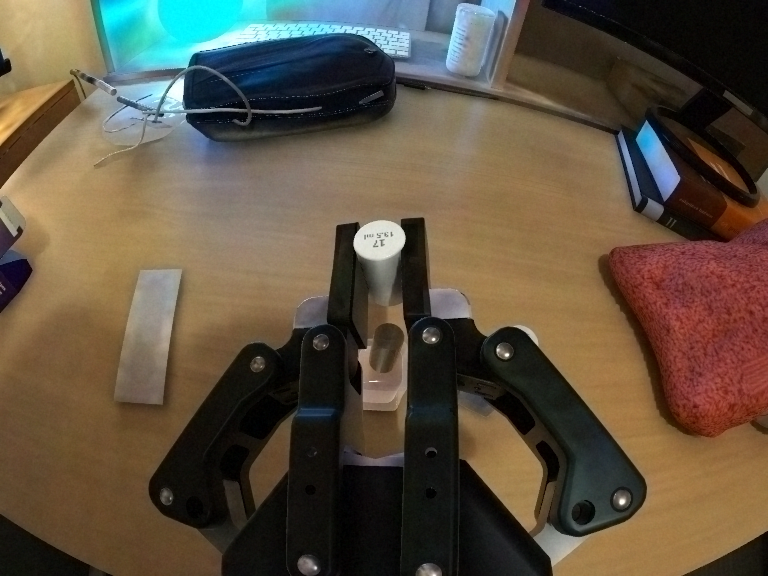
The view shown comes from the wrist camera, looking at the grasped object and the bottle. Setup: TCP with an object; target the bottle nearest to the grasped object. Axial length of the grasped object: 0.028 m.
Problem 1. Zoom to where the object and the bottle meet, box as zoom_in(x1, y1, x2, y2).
zoom_in(280, 200, 490, 410)
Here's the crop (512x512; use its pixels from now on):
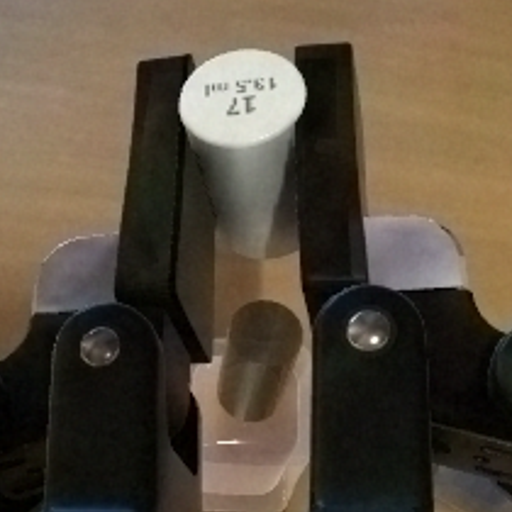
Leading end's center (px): [268, 211]
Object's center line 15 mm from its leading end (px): [254, 152]
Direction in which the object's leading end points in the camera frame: [0.14, 0.55, 0.82]
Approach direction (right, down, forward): [-0.11, 0.57, 0.81]
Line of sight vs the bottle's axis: 29°
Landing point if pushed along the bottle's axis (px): [249, 298]
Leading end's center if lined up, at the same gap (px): [288, 249]
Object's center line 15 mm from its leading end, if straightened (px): [282, 149]
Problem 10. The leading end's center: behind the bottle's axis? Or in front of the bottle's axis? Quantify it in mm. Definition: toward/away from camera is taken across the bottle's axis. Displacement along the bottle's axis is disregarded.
5.9 mm behind
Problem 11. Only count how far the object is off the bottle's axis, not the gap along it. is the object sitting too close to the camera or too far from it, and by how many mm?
too far from the camera, 5.9 mm
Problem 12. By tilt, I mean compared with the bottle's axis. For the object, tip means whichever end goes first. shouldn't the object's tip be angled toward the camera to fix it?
yes
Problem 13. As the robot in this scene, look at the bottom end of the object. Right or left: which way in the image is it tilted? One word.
right
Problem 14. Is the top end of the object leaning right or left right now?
Left
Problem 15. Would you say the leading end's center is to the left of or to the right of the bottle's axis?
Left
